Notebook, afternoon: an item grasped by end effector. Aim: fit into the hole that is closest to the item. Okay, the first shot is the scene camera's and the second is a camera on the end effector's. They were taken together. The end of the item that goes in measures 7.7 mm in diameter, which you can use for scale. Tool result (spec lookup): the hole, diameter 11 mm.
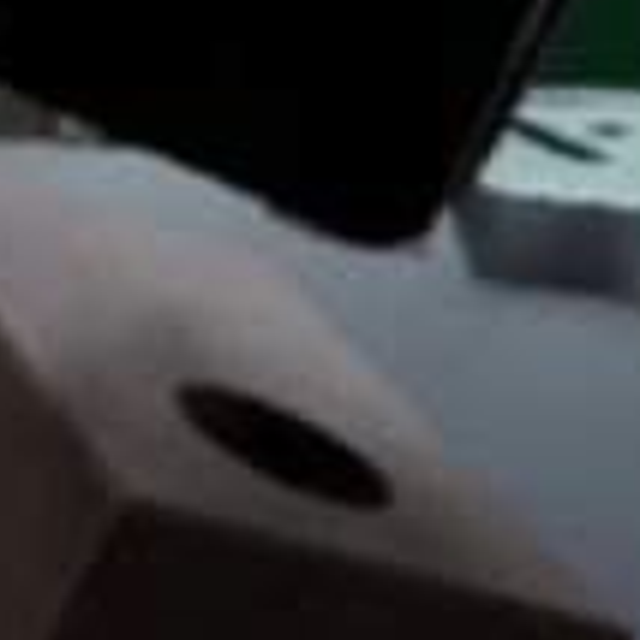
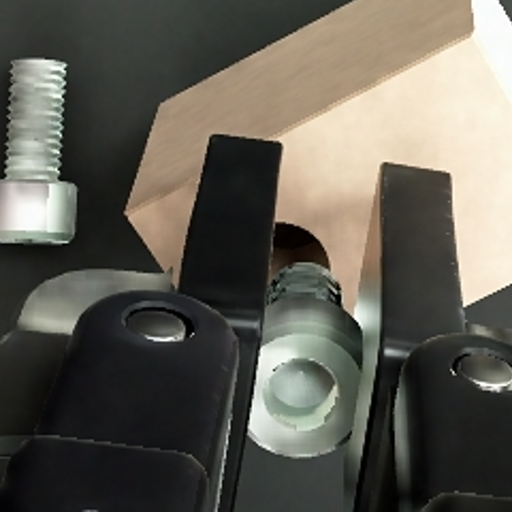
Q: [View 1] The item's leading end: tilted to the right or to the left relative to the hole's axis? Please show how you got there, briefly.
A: Leading end at (347, 230)
10 mm back along its center line: (414, 14)
If it were straight, that would be at (453, 30)
The difference has a component of 41.7 px to the left
At about 22.87 px/mm, that's 41.7 / 22.87 = 1.8 mm
Its tail end leans asin(1.8 / 10) = 10° that way, so its leading end points to the right
Answer: right
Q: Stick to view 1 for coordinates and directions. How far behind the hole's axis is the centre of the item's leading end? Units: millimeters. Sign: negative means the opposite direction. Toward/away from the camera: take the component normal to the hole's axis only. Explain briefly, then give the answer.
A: View 1: leading end at (347, 230), hole at (283, 444)
View 2: leading end at (304, 298), hole at (278, 268)
Let g be the gap along the axis, d the offset away from view 1's camera, and s the offset to the right in view 1
s ≈ -2.0 mm
In view 1 it looks 9.9 mm out along the axis: 0.96 g + 0.28 d = 9.9
In view 2 it looks 3.0 mm across the axis (right is positive): 1.0 d + 0.04 s = 3.0
Solving: g = 9.4 mm, d = 3.1 mm
Answer: +3.1
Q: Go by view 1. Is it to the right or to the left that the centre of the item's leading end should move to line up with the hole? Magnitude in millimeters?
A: 2.0 mm right
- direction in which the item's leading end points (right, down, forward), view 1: [-0.23, 0.91, 0.33]
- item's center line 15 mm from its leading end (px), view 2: (302, 352)
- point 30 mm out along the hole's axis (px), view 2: (257, 429)
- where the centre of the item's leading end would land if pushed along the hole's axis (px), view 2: (308, 254)
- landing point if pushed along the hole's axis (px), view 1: (252, 408)
